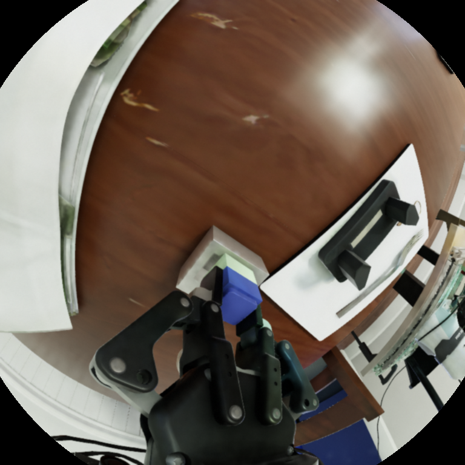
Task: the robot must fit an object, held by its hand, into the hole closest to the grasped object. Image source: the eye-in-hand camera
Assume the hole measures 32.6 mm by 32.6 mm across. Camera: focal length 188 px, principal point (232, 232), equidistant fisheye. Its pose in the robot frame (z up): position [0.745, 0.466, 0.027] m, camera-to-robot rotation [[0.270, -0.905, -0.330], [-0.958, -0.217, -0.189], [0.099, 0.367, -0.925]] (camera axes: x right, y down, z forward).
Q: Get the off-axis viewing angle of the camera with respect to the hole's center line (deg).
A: 34°

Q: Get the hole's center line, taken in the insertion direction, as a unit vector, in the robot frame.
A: [0.00, 0.00, -1.00]

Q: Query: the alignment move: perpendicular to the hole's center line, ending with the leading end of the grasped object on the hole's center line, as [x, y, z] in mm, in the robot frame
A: [-3.4, 7.9, 0.0]

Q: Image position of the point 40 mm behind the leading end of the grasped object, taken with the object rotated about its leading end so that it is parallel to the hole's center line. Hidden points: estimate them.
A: (232, 305)

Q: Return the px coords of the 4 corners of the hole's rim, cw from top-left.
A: (213, 252), (243, 270), (222, 294), (193, 278)

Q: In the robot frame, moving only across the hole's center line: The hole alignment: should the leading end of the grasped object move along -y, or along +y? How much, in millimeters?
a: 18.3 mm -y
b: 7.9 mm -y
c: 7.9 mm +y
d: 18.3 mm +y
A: c

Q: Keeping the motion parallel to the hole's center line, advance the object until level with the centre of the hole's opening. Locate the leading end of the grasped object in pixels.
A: (227, 273)

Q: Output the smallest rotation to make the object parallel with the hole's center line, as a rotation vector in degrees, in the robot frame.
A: [0, 1, 0]

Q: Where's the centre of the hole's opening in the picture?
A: (218, 274)

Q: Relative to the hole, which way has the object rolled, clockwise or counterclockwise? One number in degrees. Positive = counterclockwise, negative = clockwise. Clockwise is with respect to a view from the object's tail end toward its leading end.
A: -2

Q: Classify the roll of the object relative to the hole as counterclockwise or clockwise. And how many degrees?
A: clockwise, 2°

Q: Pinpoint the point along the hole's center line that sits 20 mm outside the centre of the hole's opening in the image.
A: (219, 288)

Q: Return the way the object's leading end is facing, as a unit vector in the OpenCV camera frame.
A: [-0.10, -0.39, 0.92]

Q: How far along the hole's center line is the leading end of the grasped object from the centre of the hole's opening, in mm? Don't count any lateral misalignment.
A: 1.7 mm

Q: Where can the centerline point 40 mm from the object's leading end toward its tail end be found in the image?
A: (232, 306)

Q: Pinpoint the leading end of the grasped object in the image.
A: (227, 274)

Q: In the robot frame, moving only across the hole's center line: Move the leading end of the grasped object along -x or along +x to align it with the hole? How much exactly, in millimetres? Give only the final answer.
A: -x, 3.4 mm
